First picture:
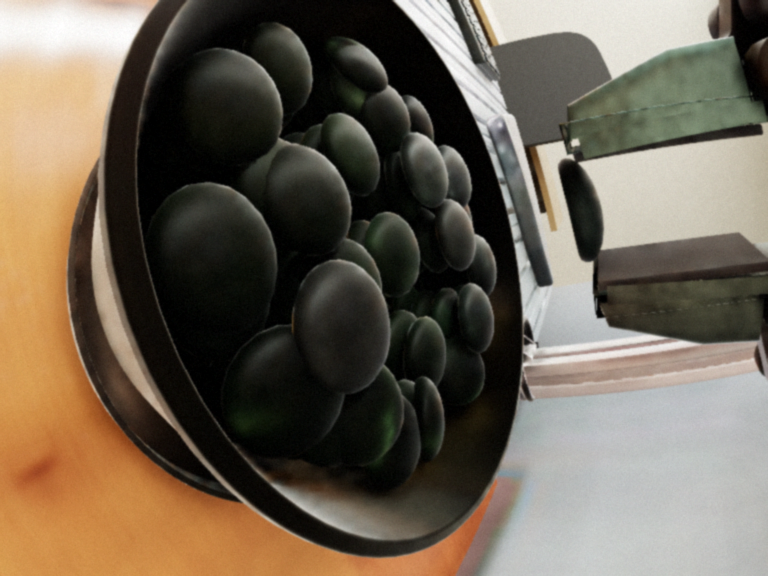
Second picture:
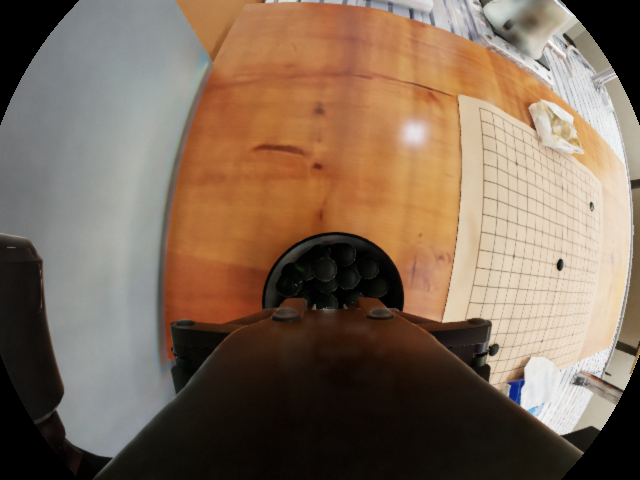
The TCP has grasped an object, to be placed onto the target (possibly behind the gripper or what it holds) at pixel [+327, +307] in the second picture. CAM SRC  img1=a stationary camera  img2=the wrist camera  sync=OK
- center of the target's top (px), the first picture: [410, 246]
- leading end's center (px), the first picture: [569, 211]
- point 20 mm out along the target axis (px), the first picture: [489, 227]
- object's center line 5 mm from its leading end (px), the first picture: [592, 206]
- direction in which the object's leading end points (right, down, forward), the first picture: [-0.83, 0.17, 0.54]
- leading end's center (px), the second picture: [329, 319]
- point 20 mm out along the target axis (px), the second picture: [328, 314]
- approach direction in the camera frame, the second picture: [0.00, -0.01, 1.00]
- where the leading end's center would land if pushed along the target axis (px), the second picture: [327, 305]
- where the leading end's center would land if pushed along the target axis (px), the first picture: [407, 248]
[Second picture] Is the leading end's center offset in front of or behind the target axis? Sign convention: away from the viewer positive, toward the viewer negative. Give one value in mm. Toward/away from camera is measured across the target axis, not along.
-1.7
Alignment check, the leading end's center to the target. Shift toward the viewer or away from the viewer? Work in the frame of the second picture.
away
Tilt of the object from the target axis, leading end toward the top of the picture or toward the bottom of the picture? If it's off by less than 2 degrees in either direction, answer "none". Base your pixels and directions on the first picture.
none
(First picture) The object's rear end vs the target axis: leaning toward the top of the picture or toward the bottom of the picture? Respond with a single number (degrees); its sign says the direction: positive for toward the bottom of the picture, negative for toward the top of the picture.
-1
